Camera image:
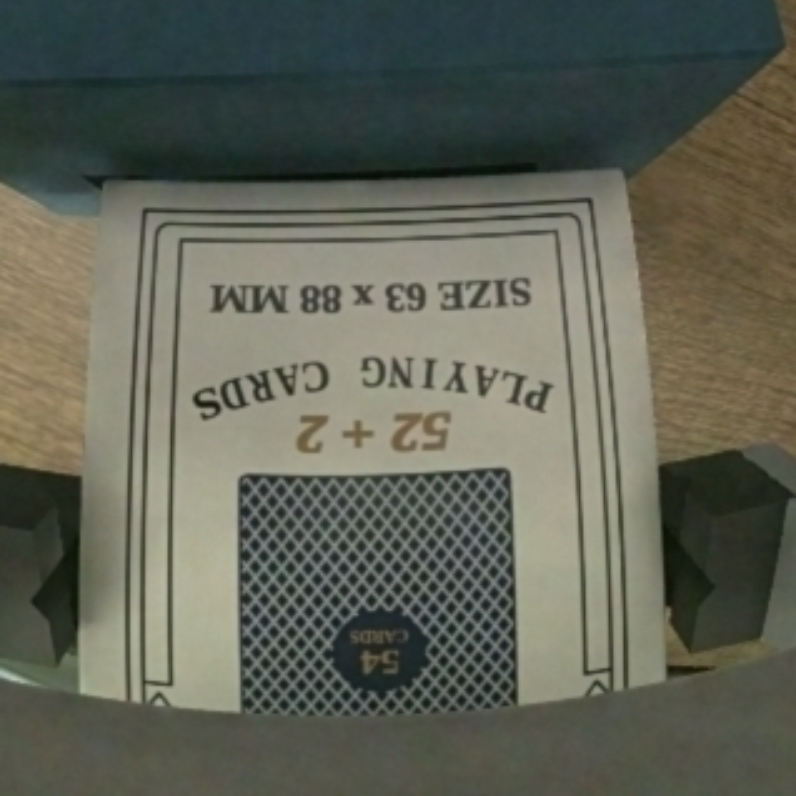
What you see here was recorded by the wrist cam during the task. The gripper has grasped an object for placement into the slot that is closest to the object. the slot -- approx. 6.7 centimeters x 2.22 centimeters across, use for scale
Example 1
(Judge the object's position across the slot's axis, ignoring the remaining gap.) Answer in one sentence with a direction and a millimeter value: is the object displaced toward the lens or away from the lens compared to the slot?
It is displaced 12.3 mm toward the lens.
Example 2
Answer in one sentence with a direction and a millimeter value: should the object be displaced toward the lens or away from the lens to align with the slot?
It should be displaced 12.3 mm away from the lens.
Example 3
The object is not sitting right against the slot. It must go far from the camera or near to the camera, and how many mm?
Far from the camera, by 12.3 mm.
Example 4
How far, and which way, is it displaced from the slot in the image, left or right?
5.1 mm right
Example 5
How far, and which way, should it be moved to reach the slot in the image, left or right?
5.1 mm left
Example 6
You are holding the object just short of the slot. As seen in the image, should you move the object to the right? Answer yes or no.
No
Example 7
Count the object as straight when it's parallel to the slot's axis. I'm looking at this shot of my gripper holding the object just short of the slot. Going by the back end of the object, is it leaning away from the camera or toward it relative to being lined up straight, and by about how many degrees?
Toward the camera, 6°
